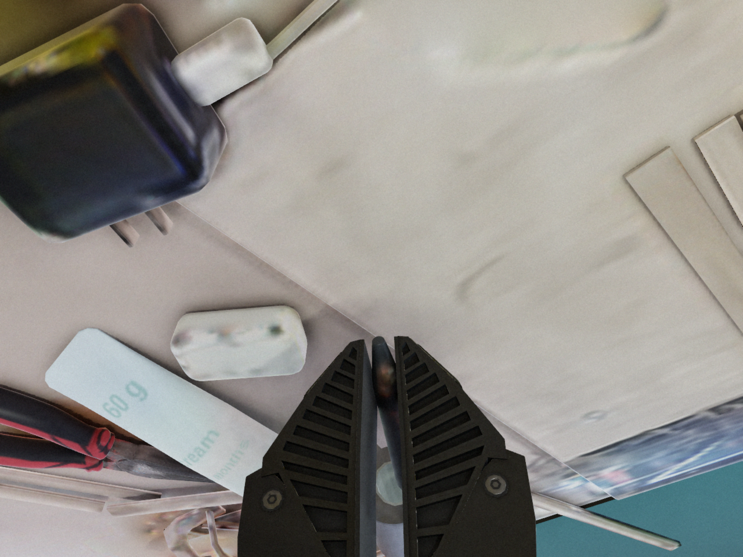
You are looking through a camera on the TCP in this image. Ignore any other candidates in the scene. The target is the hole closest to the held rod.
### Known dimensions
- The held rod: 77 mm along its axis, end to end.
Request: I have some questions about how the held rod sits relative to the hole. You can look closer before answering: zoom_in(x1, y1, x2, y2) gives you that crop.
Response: zoom_in(330, 400, 460, 530)
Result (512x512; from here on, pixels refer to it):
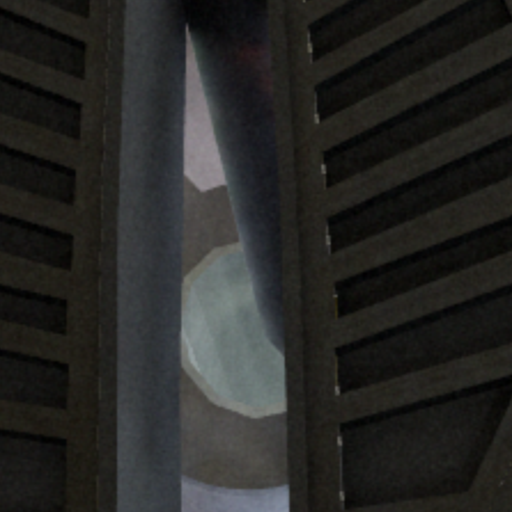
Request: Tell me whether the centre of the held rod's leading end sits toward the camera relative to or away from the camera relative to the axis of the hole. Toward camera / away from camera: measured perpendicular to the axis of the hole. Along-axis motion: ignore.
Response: Toward
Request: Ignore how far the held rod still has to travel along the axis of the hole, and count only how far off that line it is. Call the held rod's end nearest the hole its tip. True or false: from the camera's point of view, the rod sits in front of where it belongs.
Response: True
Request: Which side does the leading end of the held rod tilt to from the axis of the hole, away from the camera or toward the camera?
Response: Toward
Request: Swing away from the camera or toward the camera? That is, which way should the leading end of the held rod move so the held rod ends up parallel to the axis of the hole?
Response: Away
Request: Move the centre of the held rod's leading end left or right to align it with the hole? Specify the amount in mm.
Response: Left, 5.5 mm
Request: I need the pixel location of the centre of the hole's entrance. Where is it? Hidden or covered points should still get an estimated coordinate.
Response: (254, 325)
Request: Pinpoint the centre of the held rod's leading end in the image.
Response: (311, 319)
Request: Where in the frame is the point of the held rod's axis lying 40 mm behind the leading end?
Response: (256, 66)
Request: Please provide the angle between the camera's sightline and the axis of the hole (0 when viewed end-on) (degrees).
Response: 26°
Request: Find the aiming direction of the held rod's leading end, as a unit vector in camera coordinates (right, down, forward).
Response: [0.16, 0.79, 0.60]
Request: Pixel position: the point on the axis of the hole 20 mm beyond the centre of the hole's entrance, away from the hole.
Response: (223, 227)
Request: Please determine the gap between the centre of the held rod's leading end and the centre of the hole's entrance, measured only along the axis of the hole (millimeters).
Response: 2.2 mm
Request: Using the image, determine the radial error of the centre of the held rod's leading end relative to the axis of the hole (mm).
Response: 6.0 mm
